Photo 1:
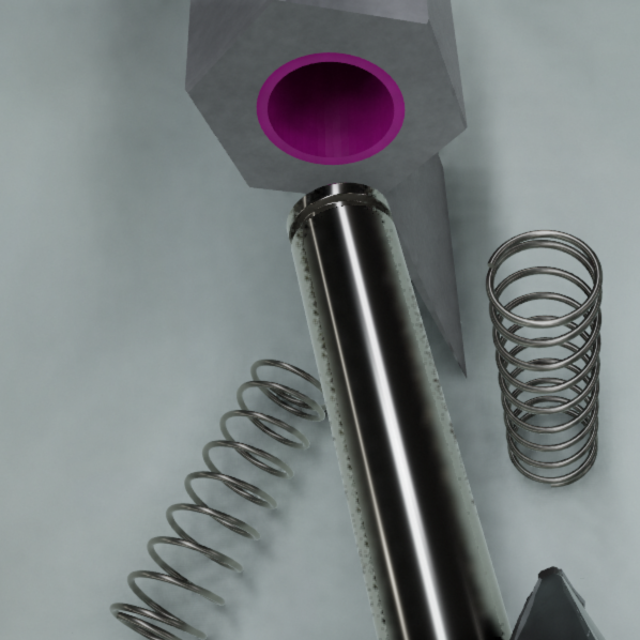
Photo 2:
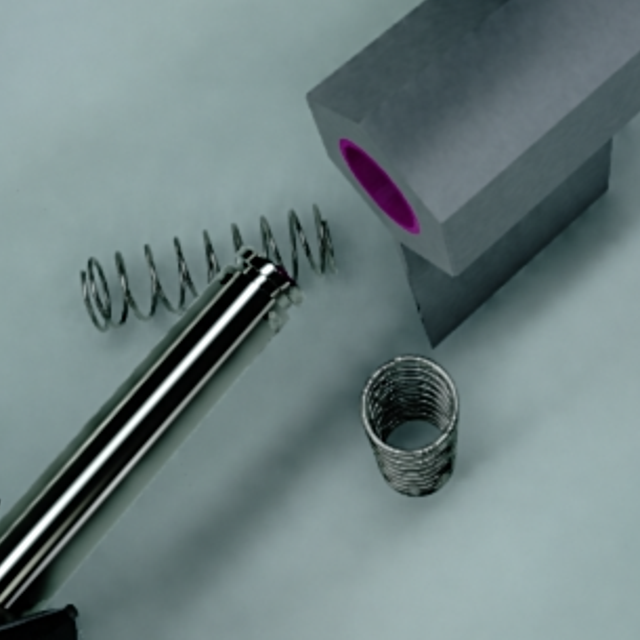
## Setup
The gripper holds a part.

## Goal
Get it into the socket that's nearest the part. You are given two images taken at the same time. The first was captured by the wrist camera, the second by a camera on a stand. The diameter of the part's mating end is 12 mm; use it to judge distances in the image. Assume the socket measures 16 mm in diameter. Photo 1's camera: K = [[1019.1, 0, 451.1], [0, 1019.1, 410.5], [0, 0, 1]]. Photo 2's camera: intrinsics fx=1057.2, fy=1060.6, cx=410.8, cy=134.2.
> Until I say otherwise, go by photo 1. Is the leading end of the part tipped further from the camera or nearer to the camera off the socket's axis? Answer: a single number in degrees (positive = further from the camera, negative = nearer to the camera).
0
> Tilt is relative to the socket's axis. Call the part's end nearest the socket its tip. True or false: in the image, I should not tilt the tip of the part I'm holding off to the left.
True
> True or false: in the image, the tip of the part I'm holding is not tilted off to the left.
False
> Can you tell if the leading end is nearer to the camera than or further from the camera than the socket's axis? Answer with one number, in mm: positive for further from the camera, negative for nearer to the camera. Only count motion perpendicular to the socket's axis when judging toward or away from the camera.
-3.5
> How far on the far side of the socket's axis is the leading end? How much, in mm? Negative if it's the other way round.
-3.5
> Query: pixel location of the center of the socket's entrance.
x=331, y=112
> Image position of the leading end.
x=337, y=215
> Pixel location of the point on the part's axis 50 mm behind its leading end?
x=442, y=628
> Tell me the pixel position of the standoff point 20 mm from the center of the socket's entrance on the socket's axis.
x=336, y=233
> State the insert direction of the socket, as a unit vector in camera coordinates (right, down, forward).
[-0.09, -0.86, 0.50]
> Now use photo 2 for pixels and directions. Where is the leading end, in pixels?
x=276, y=270
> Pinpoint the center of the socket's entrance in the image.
x=379, y=187
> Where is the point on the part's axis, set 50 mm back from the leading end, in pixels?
x=23, y=561
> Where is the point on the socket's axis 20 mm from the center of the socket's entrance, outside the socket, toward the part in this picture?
x=278, y=272
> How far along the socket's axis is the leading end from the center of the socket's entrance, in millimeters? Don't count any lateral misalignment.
20.4 mm
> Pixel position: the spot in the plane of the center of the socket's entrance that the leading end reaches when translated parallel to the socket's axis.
x=381, y=182
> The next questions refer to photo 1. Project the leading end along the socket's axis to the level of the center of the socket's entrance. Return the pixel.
x=332, y=90
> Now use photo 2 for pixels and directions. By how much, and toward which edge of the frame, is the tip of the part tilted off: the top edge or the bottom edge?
9° toward the top edge
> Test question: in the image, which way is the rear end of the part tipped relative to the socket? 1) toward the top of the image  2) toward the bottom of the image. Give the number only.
2
